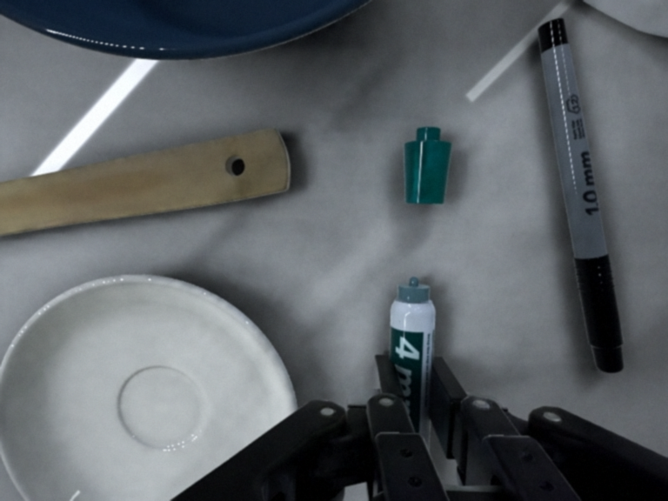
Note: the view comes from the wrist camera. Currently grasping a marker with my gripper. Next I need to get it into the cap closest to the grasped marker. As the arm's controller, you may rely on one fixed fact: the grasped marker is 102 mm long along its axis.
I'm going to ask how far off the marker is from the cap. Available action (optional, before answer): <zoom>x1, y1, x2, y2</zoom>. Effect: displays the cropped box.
<zoom>330, 150, 540, 360</zoom>
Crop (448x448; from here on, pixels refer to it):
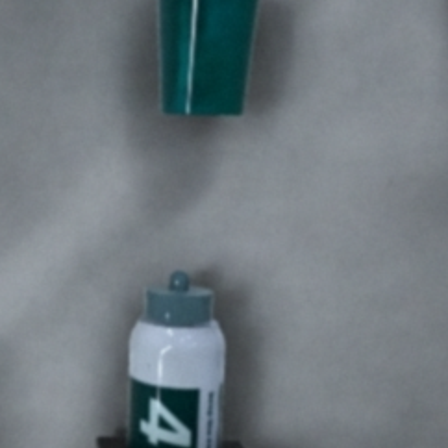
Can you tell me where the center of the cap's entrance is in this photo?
[201, 115]
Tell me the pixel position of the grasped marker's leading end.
[179, 270]
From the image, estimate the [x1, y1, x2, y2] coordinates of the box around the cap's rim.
[164, 114, 239, 116]
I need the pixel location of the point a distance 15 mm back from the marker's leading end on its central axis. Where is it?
[176, 349]
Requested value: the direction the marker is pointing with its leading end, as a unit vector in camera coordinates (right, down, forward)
[0.02, -1.00, -0.08]
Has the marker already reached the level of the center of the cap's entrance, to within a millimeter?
No
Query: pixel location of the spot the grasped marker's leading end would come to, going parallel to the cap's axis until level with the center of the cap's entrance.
[187, 114]
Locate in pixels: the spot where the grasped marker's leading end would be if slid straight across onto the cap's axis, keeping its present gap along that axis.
[193, 271]
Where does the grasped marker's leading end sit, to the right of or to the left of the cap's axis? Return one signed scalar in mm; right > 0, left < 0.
-2.4
